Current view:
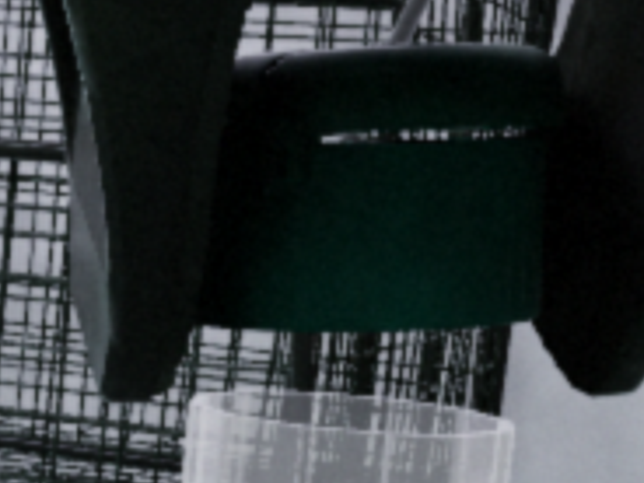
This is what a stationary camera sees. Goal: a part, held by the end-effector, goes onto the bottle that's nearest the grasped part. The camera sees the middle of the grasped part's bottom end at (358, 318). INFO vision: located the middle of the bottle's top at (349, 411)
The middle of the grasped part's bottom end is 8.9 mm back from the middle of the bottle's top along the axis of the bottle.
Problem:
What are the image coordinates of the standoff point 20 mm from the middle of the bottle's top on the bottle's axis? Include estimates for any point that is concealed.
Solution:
(371, 201)
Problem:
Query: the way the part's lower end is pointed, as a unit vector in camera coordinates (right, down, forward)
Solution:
[0.03, 0.98, 0.19]
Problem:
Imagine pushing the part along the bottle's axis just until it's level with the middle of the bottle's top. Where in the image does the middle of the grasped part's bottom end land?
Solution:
(349, 411)
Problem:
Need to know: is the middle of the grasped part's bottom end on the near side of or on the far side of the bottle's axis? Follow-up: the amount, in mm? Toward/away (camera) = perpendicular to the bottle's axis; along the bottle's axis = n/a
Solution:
Unclear from this view: somewhere between 6.0 mm to the near side and 8.0 mm to the far side. I'd look again from closer, or from another side.
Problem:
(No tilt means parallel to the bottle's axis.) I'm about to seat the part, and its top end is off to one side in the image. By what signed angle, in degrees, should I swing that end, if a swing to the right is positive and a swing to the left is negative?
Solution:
5.2°
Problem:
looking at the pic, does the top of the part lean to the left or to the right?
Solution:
left
